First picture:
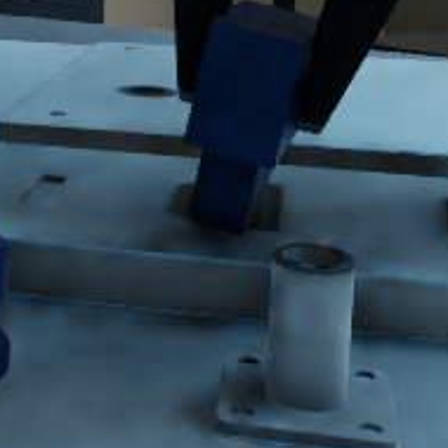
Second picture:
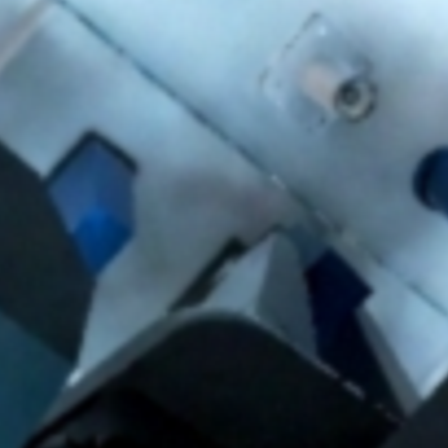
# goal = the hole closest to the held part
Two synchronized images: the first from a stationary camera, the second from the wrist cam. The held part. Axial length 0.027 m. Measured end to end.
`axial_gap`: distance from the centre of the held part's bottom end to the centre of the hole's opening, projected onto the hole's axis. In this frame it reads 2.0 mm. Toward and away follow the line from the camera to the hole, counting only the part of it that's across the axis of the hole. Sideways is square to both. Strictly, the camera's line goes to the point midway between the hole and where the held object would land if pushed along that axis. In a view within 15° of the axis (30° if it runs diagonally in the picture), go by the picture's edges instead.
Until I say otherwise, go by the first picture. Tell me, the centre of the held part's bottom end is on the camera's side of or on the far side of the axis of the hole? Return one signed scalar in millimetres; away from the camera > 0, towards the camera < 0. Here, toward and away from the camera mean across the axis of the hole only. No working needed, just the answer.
-10
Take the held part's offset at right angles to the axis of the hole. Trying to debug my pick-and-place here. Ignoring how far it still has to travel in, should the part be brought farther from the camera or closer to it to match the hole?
Farther
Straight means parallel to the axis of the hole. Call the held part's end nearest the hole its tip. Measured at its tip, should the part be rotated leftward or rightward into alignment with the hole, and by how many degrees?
Rightward, 10°
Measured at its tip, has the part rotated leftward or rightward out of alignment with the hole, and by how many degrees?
Leftward, 10°
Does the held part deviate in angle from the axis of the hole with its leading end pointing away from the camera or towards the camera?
Away
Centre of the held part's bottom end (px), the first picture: x=225, y=208
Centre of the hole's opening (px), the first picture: x=226, y=202
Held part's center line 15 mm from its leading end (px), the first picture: x=251, y=104
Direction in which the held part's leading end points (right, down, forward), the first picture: [-0.19, 0.96, 0.22]
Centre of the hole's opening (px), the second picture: x=220, y=303
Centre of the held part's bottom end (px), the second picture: x=258, y=266
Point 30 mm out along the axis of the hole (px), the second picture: x=286, y=386
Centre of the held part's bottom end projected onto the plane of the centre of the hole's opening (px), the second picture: x=254, y=262
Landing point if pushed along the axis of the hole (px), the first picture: x=224, y=222
